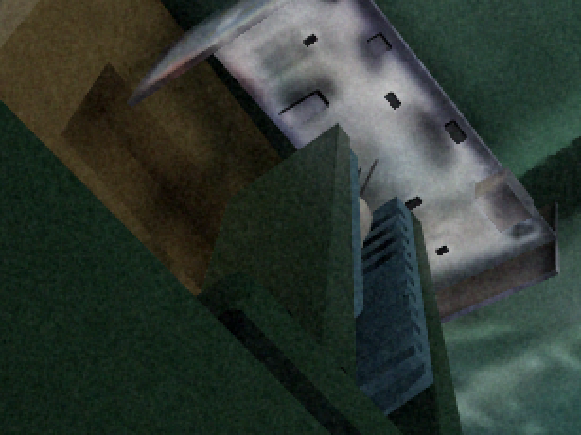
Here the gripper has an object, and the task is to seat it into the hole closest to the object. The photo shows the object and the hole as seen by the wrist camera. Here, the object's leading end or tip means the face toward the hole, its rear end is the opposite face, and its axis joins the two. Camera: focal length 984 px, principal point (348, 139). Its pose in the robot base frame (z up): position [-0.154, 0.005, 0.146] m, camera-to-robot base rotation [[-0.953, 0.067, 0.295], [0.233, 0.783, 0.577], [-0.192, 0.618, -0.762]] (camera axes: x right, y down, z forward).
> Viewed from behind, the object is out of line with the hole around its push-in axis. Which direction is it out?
Clockwise
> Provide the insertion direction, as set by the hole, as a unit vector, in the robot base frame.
[0.95, 0.30, 0.00]
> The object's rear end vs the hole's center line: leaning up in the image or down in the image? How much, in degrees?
up, 8.4 deg
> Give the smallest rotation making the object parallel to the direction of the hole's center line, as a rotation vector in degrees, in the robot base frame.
[-1, 4, -7]
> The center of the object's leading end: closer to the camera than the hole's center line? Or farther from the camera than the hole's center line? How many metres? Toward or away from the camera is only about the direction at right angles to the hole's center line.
farther, 0.0050 m
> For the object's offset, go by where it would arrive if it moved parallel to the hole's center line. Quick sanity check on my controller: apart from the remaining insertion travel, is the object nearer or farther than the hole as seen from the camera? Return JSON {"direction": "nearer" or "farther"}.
{"direction": "farther"}
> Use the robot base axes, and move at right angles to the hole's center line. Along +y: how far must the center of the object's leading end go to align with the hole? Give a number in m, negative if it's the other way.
-0.0022
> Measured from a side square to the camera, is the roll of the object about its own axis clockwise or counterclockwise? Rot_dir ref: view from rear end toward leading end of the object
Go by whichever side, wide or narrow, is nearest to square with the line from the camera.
counterclockwise
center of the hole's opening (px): (201, 230)
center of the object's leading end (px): (267, 205)
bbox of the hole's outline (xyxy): [60, 61, 310, 386]
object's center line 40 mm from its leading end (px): (436, 112)
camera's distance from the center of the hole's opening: 19.5 cm
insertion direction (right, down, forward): [-0.84, 0.30, 0.46]
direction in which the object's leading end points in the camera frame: [-0.78, 0.44, 0.45]
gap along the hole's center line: 0.0131 m
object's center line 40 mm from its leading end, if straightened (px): (450, 143)
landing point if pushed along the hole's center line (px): (215, 222)
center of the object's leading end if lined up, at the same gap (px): (254, 212)
